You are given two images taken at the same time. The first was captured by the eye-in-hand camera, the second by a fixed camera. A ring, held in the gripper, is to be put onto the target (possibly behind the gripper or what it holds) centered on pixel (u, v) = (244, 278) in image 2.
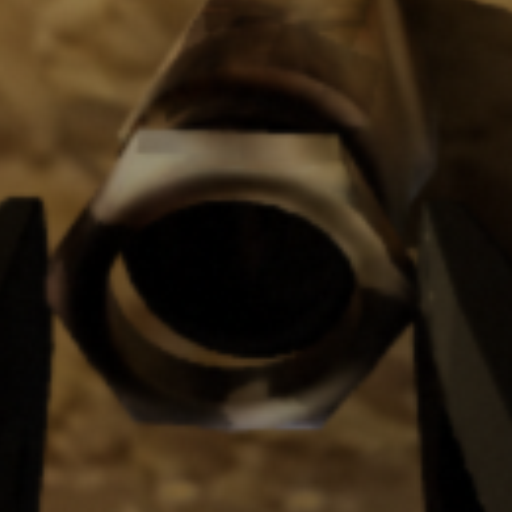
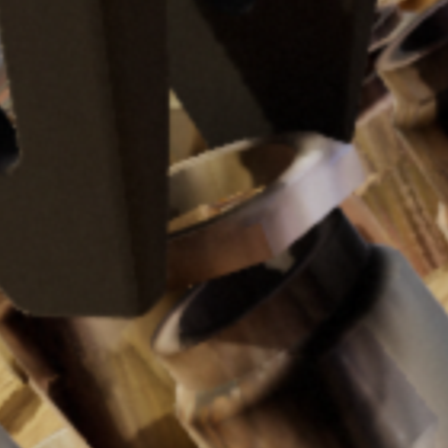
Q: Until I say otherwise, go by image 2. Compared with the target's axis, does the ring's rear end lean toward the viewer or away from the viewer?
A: Toward
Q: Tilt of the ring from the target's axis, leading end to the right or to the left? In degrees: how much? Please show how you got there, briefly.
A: Leading end at (210, 233)
10 mm back along its center line: (168, 129)
If it were straight, that would be at (142, 143)
The difference has a component of 28.5 px to the right
At about 11.59 px/mm, that's 28.5 / 11.59 = 2.5 mm
Its rear end leans asin(2.5 / 10) = 14° that way, so its leading end points to the left
=> 14 deg left
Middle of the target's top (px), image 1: (246, 239)
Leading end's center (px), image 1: (233, 271)
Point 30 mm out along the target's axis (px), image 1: (178, 447)
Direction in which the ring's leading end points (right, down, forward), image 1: [0.02, -0.43, 0.90]
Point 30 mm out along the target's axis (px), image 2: (37, 3)
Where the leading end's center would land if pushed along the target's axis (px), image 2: (245, 279)
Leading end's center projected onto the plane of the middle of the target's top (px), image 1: (242, 241)
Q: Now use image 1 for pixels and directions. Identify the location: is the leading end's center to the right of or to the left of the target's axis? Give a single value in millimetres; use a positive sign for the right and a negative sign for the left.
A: -0.2
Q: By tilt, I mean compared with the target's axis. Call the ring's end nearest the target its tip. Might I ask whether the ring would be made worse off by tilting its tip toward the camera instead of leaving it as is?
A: Yes
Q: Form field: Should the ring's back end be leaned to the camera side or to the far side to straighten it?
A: The back end should be leaned 10° to the camera side.
